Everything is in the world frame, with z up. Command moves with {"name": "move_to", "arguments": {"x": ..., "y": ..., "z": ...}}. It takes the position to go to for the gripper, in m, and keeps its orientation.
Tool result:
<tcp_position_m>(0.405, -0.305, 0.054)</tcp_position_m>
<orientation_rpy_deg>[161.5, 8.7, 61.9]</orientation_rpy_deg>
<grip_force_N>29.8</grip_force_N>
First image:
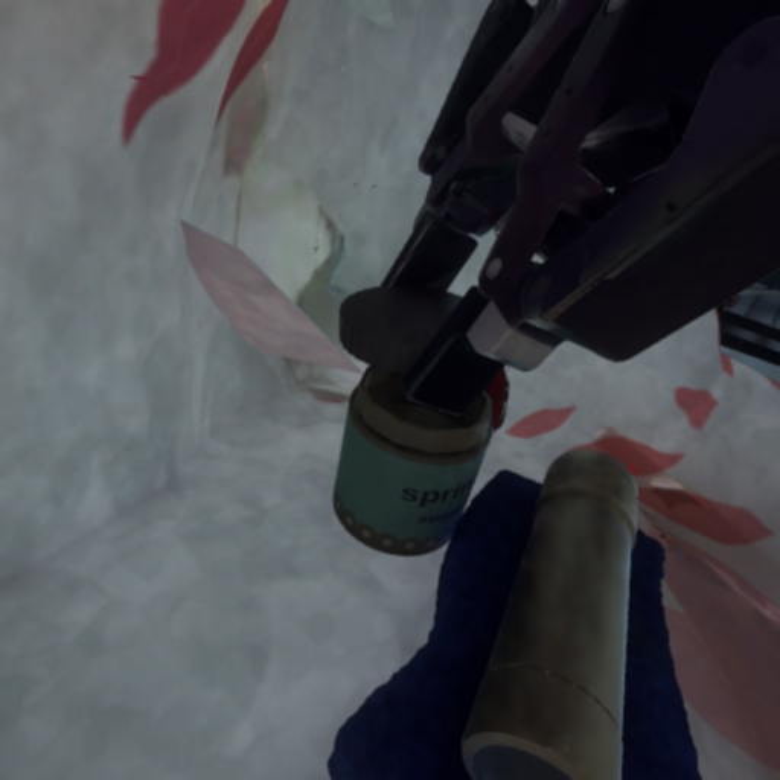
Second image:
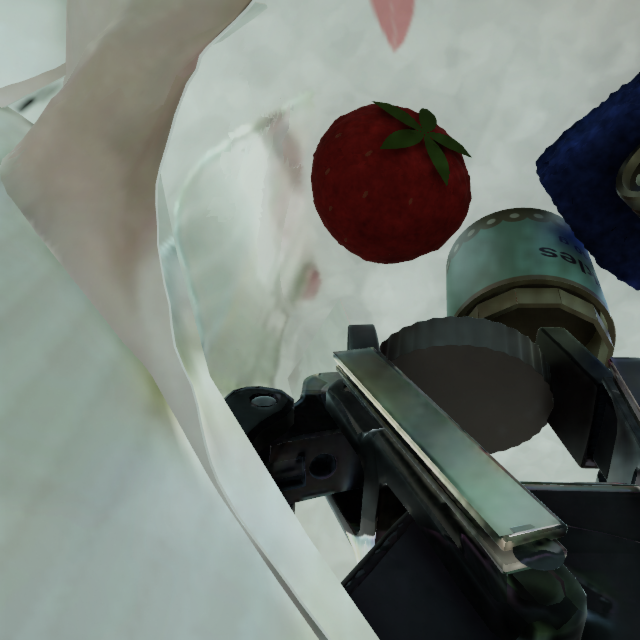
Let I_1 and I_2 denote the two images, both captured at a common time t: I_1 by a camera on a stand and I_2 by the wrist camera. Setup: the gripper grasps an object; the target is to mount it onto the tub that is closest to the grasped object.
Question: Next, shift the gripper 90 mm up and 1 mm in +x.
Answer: {"name": "move_to", "arguments": {"x": 0.406, "y": -0.305, "z": 0.144}}

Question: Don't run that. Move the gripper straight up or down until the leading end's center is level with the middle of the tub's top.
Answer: {"name": "move_to", "arguments": {"x": 0.405, "y": -0.305, "z": 0.046}}
